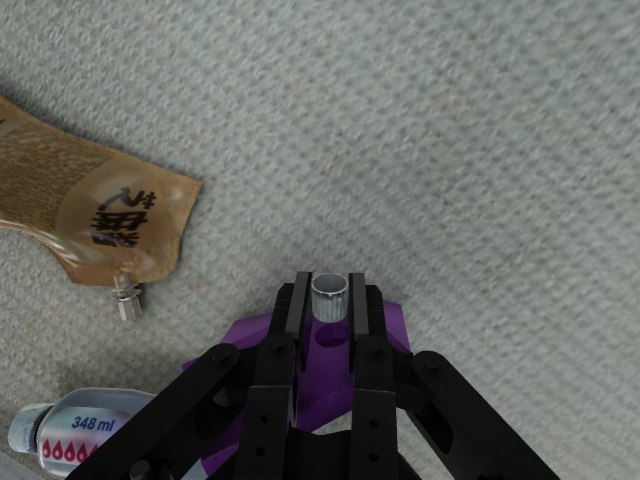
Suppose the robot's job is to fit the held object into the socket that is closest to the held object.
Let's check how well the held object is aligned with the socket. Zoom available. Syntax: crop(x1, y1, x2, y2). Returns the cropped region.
crop(270, 250, 410, 390)
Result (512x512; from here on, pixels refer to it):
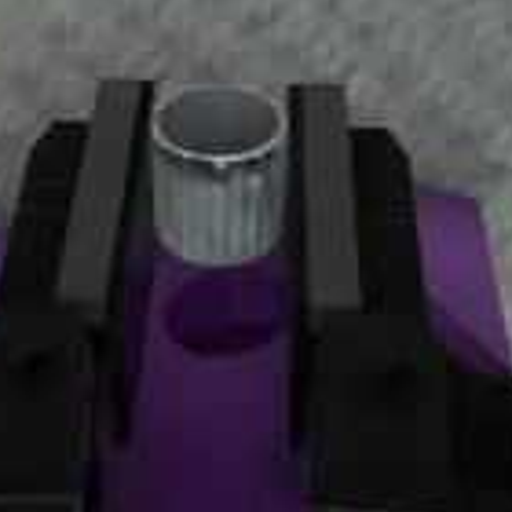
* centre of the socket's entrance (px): [228, 309]
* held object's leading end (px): [219, 229]
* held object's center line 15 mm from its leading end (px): [218, 125]
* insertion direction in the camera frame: [0.19, 0.87, 0.45]
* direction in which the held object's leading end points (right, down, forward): [0.02, 0.88, 0.47]
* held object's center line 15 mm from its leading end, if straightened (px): [196, 126]
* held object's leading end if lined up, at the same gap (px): [205, 208]
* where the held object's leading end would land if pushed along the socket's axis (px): [241, 332]
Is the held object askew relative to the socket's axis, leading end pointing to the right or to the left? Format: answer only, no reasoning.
left
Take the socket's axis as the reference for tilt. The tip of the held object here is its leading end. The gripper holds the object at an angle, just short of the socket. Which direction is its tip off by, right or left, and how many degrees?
Left, 10 degrees
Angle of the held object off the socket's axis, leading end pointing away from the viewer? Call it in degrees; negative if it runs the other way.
2
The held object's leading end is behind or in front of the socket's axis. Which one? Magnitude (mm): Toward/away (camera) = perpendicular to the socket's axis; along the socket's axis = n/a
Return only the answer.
in front, 4.8 mm
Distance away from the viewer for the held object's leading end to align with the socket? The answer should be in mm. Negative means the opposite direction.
4.8
